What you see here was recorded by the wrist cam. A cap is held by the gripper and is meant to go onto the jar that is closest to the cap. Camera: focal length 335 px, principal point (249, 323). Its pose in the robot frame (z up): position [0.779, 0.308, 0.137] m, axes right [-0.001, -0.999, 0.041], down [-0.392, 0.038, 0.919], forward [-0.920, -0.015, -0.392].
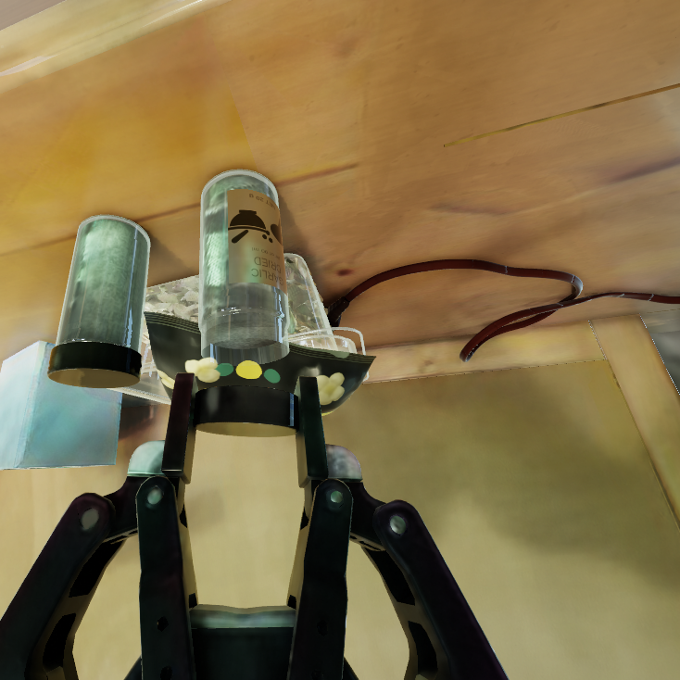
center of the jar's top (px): (244, 336)
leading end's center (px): (247, 398)
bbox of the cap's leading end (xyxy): [194, 385, 300, 409]
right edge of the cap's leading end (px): (300, 401)
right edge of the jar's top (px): (284, 334)
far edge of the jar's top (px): (245, 349)
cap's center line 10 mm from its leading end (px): (246, 423)
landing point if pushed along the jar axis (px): (245, 336)
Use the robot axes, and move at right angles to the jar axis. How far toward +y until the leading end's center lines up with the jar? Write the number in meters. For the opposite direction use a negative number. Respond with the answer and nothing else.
0.0002
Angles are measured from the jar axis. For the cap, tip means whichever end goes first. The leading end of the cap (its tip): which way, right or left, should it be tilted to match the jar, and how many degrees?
Left, 4.9°
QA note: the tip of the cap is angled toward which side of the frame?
Right
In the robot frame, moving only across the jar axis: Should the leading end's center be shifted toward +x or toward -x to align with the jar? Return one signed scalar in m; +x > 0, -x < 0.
0.0005
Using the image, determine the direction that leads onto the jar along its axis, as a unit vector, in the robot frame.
[0.00, 0.00, -1.00]
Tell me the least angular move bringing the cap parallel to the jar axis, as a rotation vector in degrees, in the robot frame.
[5, -2, 0]
